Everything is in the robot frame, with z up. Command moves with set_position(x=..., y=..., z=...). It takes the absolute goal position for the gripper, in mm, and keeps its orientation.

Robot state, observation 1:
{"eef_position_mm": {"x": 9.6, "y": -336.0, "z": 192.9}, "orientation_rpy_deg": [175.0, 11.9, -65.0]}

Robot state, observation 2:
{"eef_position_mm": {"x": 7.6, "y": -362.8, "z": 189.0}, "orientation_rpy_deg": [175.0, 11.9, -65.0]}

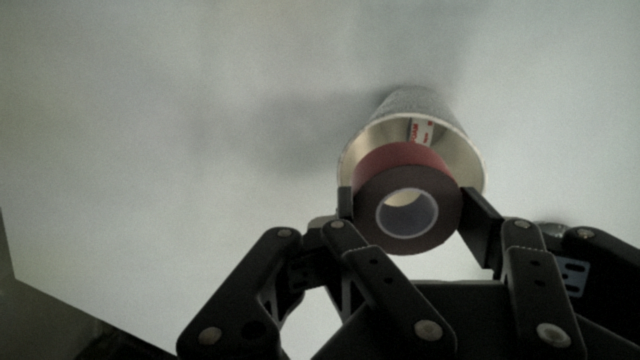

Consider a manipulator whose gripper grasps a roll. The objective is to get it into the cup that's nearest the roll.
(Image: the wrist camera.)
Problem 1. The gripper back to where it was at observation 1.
set_position(x=9.6, y=-336.0, z=192.9)
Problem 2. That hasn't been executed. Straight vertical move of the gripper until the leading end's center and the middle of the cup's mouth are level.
set_position(x=7.6, y=-362.8, z=163.0)
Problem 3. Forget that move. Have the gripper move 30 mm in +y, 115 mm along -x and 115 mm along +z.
set_position(x=-107.4, y=-332.8, z=304.0)
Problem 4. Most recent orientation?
[175.0, 11.9, -65.0]
